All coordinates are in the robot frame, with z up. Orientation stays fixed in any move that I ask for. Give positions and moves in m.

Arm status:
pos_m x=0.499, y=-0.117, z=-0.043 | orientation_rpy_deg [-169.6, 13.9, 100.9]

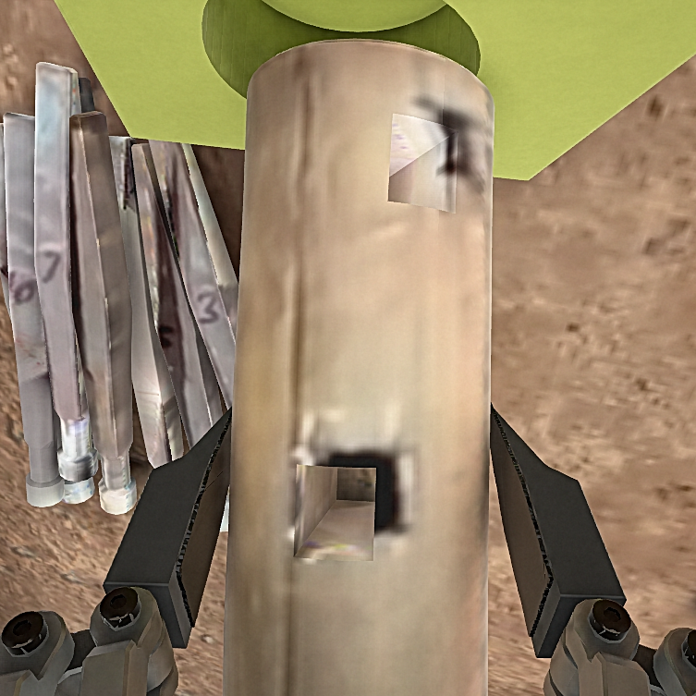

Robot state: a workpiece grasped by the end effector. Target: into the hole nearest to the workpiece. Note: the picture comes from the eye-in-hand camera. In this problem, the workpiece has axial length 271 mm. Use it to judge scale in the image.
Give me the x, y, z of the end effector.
x=0.499, y=-0.117, z=-0.043
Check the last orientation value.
[-169.6, 13.9, 100.9]
